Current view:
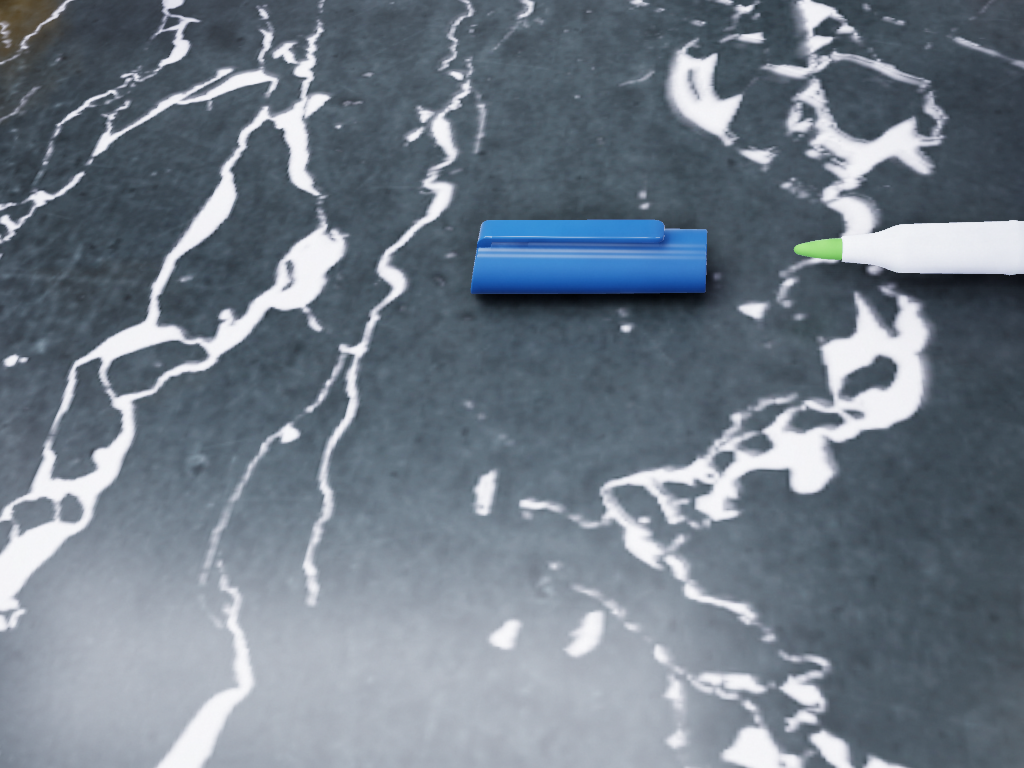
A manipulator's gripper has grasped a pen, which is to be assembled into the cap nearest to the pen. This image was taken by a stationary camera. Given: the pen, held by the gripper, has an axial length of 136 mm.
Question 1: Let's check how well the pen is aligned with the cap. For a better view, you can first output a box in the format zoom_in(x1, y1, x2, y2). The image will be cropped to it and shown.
zoom_in(654, 60, 1024, 430)
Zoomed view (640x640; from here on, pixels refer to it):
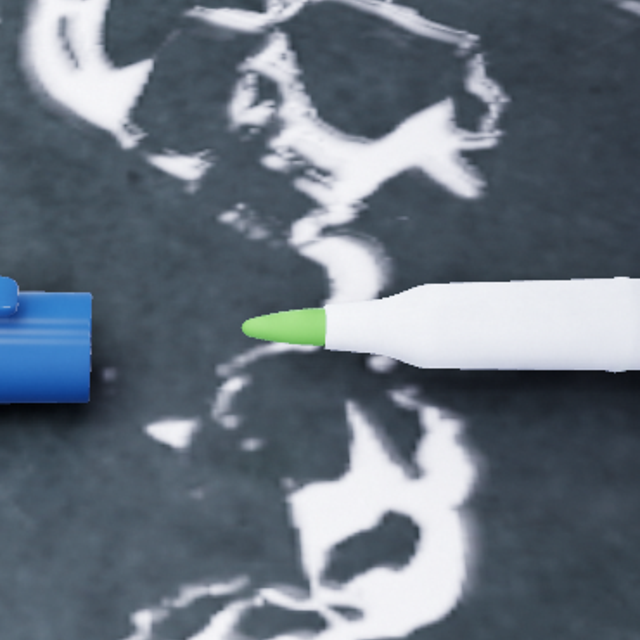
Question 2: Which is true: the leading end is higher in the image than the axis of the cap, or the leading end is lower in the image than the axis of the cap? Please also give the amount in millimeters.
1.9 mm higher
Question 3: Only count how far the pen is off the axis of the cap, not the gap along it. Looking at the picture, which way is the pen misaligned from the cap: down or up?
Up
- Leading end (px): (241, 327)
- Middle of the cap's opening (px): (90, 347)
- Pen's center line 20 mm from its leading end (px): (459, 325)
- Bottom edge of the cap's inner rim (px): (89, 395)
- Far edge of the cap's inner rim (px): (90, 347)
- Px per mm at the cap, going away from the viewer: 0.1
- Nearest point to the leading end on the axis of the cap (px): (239, 348)
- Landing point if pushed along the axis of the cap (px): (90, 327)
